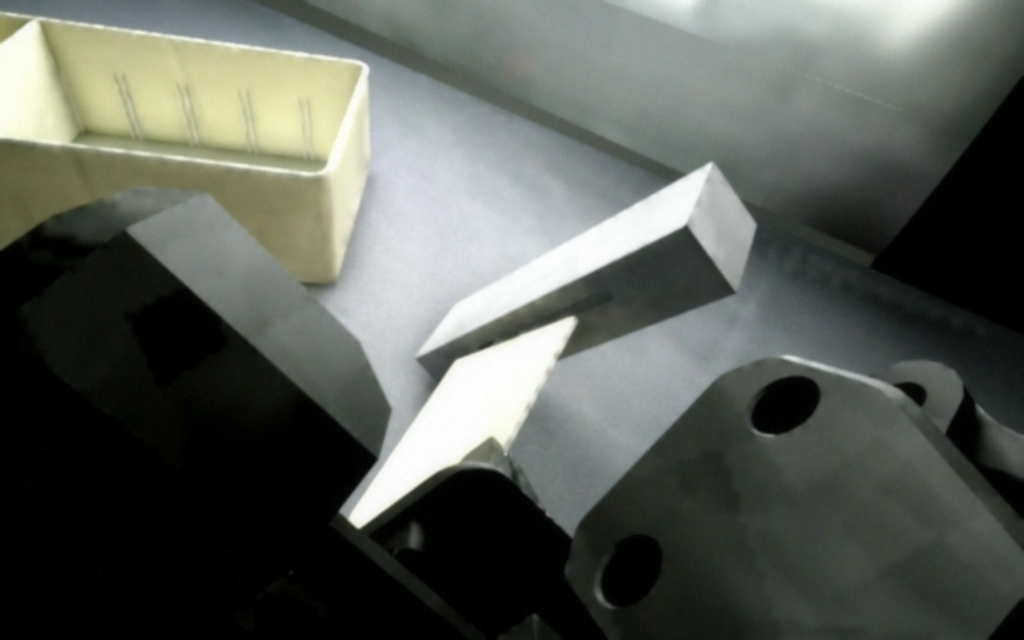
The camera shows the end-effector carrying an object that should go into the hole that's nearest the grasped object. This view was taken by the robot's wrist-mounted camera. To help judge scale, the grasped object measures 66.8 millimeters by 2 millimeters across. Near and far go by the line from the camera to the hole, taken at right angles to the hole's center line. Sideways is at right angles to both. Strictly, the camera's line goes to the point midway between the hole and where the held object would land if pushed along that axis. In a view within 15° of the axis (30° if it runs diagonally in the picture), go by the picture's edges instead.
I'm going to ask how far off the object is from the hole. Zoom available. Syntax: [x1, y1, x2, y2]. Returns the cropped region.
[430, 170, 770, 510]
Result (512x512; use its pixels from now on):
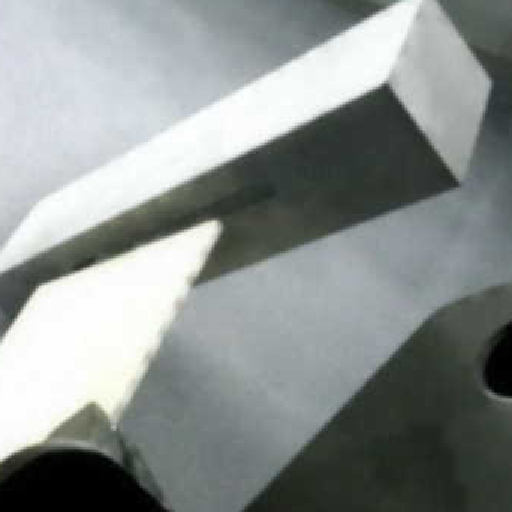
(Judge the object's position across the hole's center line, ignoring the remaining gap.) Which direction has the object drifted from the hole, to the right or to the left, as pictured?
It has drifted to the left.
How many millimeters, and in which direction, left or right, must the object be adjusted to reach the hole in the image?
5.4 mm, right
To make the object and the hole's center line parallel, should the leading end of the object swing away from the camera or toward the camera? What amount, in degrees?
4 degrees away
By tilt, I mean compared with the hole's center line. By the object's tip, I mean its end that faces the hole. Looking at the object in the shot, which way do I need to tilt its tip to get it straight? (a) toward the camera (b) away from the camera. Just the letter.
b
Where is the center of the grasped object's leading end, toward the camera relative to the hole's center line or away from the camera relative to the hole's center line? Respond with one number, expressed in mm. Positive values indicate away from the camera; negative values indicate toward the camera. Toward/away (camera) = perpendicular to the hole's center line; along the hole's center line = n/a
3.3
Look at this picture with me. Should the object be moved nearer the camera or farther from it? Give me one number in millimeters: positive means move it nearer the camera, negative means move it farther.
+3.3 mm
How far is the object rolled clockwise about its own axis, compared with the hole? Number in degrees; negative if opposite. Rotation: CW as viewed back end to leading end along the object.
1
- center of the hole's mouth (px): (164, 234)
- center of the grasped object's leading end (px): (122, 259)
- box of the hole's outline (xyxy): [71, 178, 277, 279]
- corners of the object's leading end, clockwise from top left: (40, 286), (217, 220), (222, 226), (45, 291)
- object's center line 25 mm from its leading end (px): (75, 334)
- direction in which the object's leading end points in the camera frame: [0.42, -0.66, 0.62]
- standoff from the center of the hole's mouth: 11.5 mm
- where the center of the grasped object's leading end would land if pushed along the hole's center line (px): (141, 230)
